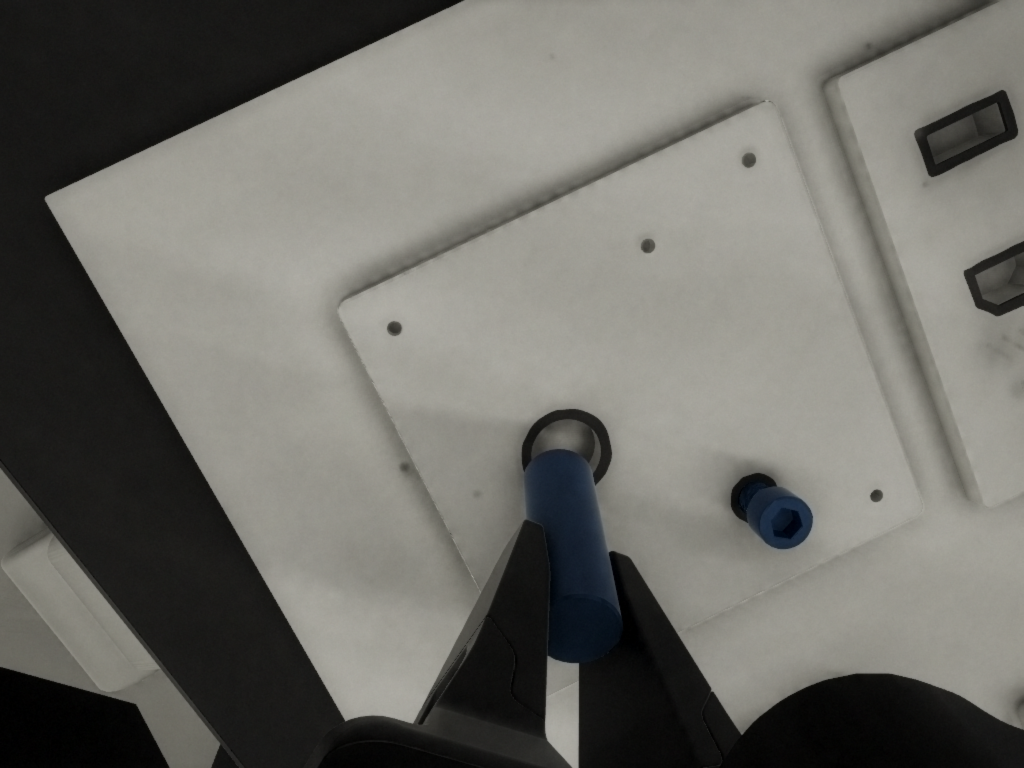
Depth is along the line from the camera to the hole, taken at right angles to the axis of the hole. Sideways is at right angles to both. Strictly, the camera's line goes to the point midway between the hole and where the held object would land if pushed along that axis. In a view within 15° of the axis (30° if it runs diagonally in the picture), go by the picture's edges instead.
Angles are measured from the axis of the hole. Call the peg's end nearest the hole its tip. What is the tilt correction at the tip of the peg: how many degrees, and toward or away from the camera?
11° away from the camera
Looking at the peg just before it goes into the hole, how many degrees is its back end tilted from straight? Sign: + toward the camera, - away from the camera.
-11°
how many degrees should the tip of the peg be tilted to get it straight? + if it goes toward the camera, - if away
-11°
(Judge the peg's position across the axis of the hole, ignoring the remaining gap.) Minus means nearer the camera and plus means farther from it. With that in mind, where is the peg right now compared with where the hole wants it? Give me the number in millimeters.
+1.0 mm
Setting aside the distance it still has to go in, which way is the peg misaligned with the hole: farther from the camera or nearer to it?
Farther
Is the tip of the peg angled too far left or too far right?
Too far right
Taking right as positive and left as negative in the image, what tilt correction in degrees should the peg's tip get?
-12°
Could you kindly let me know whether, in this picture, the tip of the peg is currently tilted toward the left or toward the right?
The tip is tilted toward the right.
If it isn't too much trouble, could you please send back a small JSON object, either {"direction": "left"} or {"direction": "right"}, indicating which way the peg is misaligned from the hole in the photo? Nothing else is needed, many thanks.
{"direction": "left"}
